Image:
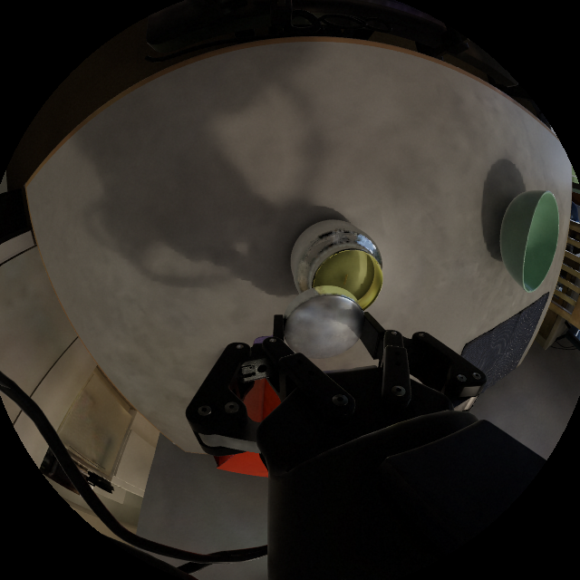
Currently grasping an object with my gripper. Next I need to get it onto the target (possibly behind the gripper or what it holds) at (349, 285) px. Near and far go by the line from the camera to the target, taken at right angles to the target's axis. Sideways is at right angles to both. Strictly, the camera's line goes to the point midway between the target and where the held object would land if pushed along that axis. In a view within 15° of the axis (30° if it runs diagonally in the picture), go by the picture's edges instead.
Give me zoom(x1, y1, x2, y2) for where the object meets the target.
zoom(240, 190, 460, 410)
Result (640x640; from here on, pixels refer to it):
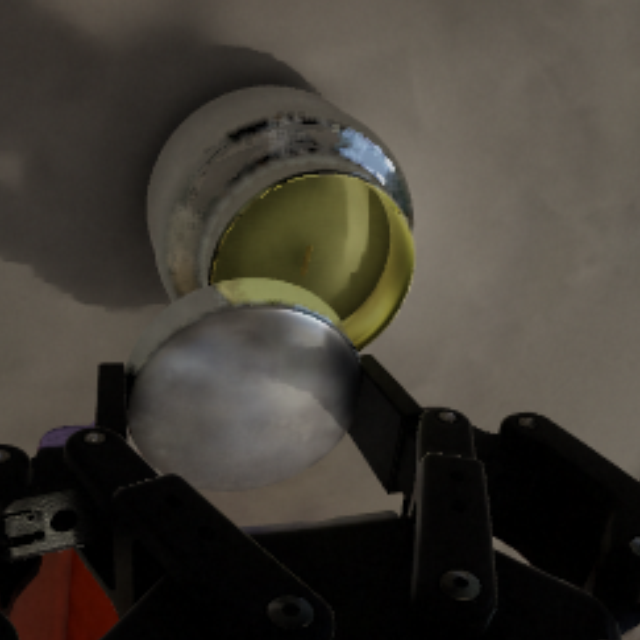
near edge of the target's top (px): (275, 181)
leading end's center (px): (240, 380)
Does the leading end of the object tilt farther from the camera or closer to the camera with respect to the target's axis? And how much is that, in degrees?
1 deg closer
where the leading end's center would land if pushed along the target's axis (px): (239, 377)
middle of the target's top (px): (317, 277)
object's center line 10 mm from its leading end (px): (246, 403)
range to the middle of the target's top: 16.2 cm
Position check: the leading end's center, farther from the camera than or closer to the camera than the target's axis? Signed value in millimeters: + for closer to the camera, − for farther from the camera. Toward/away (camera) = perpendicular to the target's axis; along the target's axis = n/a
-18
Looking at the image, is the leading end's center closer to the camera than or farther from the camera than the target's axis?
farther
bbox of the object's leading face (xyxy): [124, 277, 349, 463]
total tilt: 2 deg
